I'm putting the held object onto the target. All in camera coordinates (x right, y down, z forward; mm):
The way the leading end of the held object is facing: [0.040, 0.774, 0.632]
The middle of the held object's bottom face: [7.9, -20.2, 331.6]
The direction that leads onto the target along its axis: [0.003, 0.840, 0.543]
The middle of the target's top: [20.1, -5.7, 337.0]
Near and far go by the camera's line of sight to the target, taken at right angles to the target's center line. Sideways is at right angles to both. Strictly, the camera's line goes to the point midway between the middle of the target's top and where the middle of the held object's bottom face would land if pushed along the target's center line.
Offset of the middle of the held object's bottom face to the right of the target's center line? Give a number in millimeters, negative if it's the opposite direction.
-12.2
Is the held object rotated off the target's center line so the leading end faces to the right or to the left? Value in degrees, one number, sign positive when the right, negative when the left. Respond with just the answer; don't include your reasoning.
2
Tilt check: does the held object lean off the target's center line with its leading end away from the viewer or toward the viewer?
away
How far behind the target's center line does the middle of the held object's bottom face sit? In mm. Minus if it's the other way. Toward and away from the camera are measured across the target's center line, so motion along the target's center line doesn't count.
2.7
